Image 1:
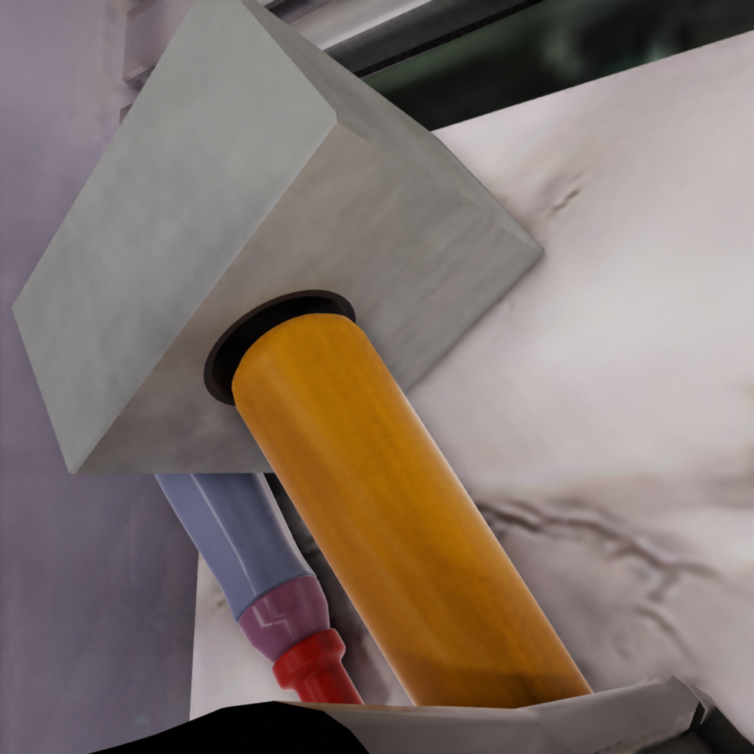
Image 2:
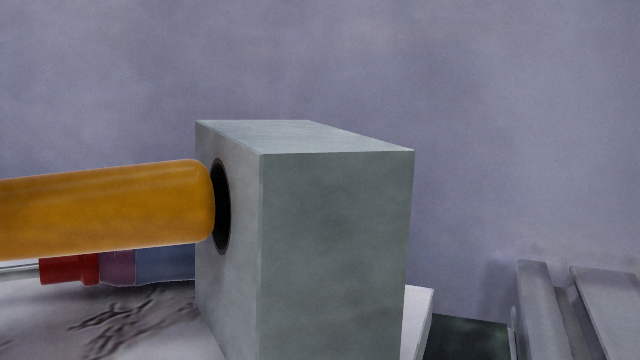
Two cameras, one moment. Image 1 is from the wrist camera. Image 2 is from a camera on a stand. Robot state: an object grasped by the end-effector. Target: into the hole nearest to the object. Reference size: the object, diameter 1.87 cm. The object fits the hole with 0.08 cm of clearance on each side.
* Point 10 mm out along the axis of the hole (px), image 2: [174, 209]
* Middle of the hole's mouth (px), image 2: [218, 206]
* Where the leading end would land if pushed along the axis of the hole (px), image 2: [221, 198]
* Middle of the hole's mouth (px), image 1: [283, 351]
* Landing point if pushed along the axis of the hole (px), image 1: [280, 336]
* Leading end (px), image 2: [210, 198]
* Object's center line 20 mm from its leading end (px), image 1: [366, 476]
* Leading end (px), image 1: [288, 350]
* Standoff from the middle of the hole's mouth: 2.6 mm
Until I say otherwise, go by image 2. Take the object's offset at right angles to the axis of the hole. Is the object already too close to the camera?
Yes
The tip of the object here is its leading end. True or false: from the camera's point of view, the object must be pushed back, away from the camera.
True
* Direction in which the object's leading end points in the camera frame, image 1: [-0.51, -0.75, 0.41]
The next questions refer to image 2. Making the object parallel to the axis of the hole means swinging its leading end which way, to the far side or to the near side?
Far side
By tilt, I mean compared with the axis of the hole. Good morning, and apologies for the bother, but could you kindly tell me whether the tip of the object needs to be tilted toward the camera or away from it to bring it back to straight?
Away
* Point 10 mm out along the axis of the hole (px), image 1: [316, 407]
